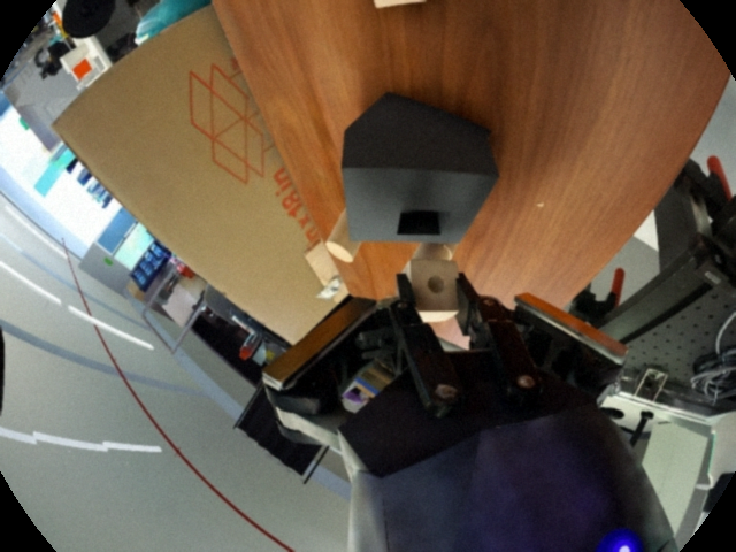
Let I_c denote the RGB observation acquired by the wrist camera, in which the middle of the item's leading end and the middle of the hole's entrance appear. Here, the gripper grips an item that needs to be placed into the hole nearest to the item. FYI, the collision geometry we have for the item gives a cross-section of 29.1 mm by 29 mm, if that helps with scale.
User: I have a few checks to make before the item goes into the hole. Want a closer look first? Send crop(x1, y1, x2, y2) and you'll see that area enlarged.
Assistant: crop(330, 190, 480, 340)
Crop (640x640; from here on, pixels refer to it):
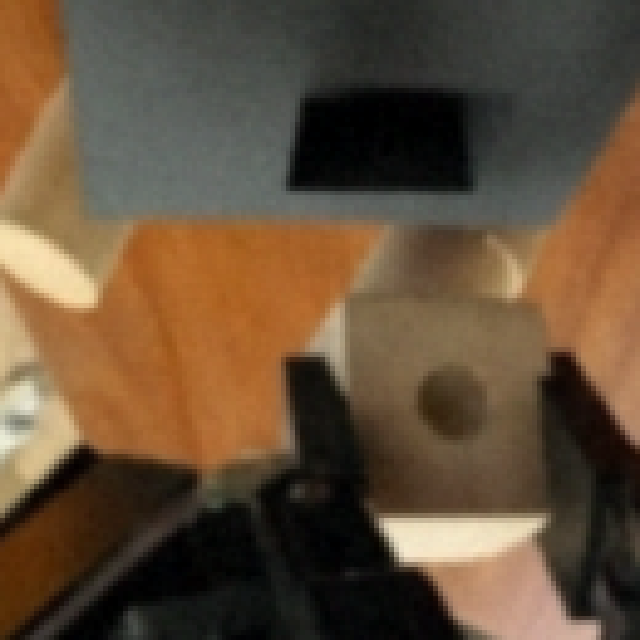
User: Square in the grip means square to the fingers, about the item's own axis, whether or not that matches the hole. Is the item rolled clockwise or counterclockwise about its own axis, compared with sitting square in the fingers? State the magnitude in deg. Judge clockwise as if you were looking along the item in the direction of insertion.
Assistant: clockwise, 9°
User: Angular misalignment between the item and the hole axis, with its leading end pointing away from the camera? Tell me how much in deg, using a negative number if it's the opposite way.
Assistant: 0
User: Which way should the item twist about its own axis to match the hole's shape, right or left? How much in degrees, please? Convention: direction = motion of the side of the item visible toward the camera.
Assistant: left, 6°
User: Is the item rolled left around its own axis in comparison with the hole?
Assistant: no
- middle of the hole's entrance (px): (395, 144)
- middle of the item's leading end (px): (413, 334)
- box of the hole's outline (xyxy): [284, 85, 519, 195]
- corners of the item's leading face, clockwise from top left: (339, 289), (544, 300), (473, 372), (293, 365)
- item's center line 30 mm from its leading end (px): (426, 539)
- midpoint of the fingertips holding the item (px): (423, 415)
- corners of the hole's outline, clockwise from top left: (304, 85), (519, 93), (471, 195), (284, 190)
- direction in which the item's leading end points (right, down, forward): [0.00, -0.94, 0.35]
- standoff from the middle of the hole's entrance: 31.4 mm
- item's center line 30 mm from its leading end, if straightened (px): (425, 539)
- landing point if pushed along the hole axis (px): (397, 145)
